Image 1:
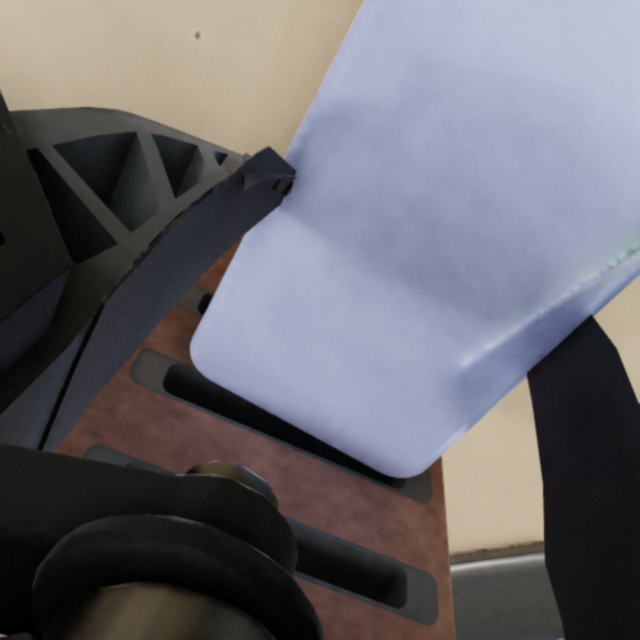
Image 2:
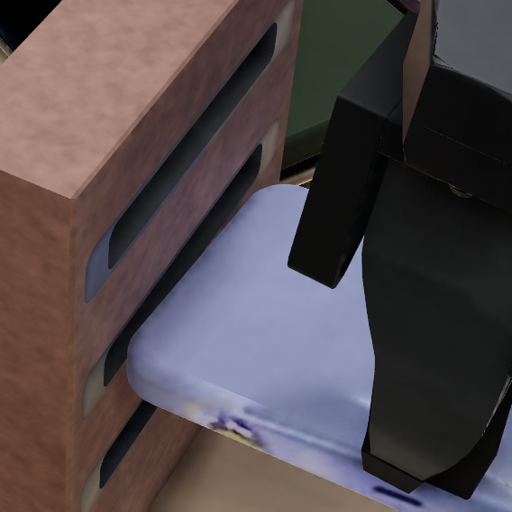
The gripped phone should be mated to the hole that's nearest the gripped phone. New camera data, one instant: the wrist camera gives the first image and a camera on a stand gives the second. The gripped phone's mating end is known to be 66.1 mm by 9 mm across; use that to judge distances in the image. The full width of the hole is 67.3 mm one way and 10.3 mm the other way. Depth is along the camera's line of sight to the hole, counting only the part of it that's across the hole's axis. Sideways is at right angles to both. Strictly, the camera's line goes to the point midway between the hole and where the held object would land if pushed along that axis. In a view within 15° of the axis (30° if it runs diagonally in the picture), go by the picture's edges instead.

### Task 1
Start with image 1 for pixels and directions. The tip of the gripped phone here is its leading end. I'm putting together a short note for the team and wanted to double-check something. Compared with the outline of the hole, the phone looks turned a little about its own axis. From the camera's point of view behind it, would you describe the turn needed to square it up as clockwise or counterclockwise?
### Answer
Counterclockwise
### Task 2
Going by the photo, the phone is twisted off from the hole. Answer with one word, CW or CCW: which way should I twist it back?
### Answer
CCW
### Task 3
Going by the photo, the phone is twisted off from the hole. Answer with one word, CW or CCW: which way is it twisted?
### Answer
CW
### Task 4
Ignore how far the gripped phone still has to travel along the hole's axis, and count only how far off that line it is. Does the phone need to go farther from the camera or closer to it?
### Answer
Closer to the camera, by 2.5 mm.
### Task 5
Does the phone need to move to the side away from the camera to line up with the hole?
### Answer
No
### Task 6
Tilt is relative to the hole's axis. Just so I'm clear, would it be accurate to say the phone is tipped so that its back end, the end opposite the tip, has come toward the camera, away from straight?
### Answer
Yes
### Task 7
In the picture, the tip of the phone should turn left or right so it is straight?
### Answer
right
